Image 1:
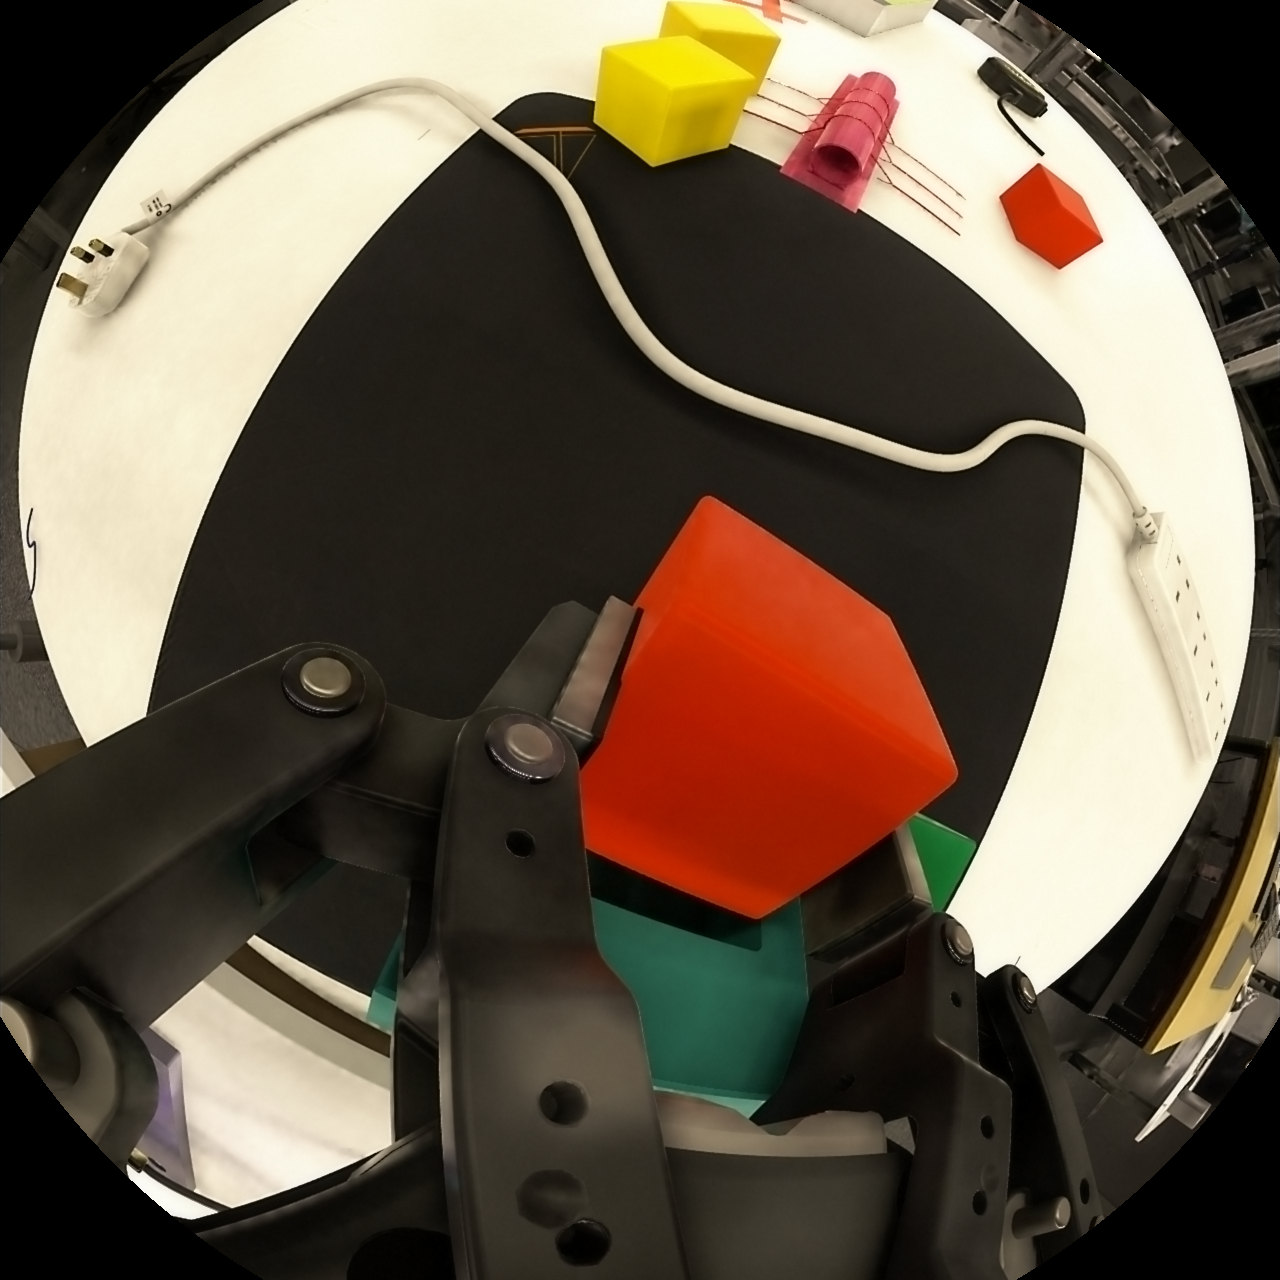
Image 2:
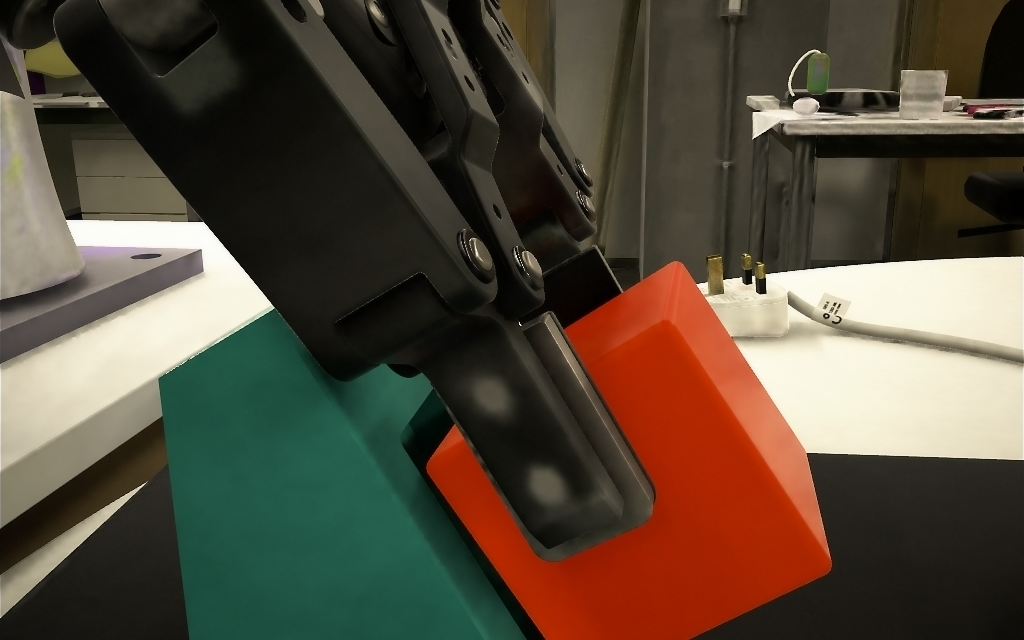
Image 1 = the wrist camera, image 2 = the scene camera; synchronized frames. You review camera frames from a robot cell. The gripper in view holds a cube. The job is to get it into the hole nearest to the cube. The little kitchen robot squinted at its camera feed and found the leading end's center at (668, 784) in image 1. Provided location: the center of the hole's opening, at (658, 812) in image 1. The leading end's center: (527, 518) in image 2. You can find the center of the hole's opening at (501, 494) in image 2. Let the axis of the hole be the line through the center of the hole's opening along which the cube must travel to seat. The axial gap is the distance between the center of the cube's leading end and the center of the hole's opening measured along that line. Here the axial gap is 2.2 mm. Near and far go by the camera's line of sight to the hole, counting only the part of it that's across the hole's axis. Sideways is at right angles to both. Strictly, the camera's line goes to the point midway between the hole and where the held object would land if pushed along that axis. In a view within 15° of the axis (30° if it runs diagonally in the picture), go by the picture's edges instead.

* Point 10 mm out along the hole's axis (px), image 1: (684, 783)
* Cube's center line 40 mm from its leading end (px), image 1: (787, 653)
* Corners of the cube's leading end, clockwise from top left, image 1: (595, 663), (761, 755), (757, 924), (524, 822)
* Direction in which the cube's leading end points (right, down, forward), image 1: [-0.48, 0.71, 0.52]
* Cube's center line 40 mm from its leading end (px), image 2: (701, 422)
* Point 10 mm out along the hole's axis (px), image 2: (544, 473)
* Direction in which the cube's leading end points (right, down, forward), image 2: [-0.80, 0.51, 0.31]
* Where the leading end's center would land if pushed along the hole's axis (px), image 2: (518, 523)
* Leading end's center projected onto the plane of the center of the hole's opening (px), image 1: (663, 790)
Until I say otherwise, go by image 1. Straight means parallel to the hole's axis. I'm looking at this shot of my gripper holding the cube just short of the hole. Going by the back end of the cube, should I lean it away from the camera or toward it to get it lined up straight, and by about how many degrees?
Away from the camera, 3°
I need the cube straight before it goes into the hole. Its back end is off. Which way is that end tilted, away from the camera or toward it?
Toward the camera.
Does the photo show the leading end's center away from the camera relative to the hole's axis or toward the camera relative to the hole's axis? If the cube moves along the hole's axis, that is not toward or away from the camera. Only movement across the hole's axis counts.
Away
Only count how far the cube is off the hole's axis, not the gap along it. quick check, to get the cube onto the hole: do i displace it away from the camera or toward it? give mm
toward the camera, 6.4 mm
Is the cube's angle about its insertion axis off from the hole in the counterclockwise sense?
No.
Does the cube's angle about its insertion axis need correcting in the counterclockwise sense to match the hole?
Yes.
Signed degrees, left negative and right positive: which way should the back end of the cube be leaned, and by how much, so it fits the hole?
-3°
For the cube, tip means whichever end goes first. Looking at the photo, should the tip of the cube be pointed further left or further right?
It should be pointed further right.
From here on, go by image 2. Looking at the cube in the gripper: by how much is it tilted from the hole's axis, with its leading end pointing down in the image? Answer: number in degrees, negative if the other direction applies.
3
